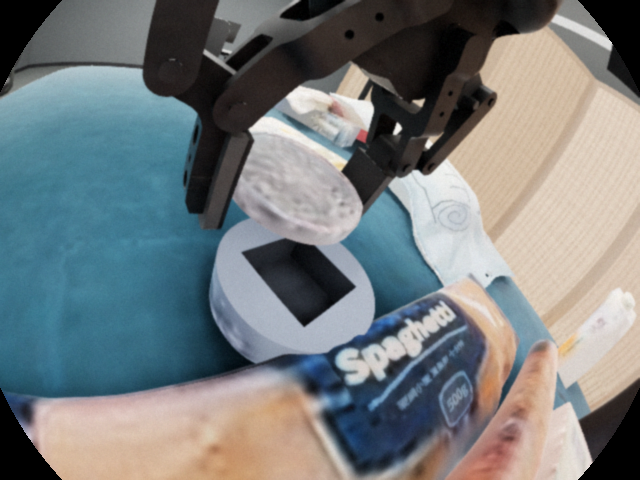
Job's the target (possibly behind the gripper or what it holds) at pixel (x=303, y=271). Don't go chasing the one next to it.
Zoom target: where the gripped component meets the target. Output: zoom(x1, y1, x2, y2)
zoom(150, 70, 480, 400)
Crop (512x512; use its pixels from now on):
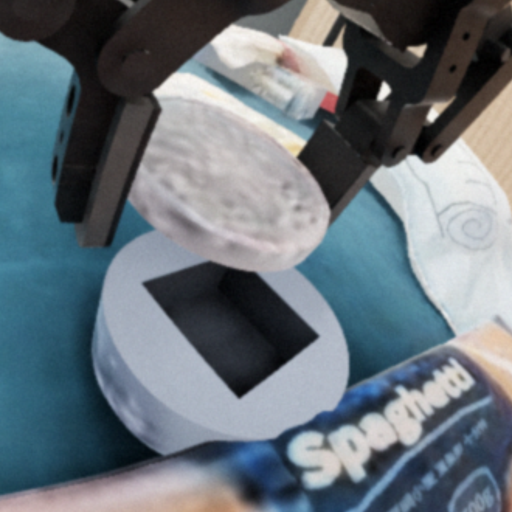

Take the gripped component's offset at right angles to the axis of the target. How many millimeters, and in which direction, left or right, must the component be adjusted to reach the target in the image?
18 mm, right

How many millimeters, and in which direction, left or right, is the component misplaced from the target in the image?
18 mm, left

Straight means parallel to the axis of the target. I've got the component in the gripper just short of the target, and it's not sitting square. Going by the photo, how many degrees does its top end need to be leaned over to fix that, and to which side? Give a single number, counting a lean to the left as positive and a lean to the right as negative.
6°

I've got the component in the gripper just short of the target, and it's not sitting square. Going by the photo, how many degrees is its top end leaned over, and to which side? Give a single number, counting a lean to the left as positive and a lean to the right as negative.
-6°

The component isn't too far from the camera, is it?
Yes, it is.

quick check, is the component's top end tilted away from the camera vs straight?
no
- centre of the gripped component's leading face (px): [221, 179]
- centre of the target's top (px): [237, 312]
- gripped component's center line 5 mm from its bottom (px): [230, 165]
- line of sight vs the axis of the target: 48 degrees
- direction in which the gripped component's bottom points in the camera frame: [-0.52, 0.61, 0.60]
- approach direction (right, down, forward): [-0.44, 0.71, 0.55]

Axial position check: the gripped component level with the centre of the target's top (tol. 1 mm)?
no
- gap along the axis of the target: 13 mm
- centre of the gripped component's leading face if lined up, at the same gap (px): [263, 272]
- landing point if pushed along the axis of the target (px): [204, 217]
